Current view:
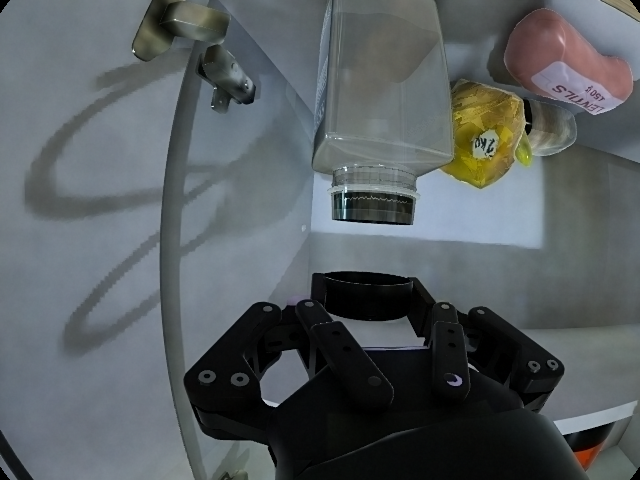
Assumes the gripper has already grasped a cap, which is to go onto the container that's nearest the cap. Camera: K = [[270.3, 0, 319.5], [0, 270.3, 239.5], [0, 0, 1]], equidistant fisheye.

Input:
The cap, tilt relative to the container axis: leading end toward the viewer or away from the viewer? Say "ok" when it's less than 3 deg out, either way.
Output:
ok

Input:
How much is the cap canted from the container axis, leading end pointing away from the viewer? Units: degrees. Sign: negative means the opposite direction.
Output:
1

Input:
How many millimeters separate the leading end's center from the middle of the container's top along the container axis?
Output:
33.0 mm

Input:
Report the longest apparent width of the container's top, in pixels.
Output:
82

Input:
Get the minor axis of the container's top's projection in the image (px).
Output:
3

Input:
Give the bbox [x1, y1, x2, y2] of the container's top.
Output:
[331, 219, 413, 225]

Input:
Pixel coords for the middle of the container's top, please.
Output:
[372, 222]

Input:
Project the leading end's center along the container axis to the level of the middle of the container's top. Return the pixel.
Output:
[371, 222]

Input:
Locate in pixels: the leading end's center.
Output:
[367, 277]

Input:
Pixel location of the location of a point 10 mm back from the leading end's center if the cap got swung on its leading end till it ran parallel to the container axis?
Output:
[366, 293]
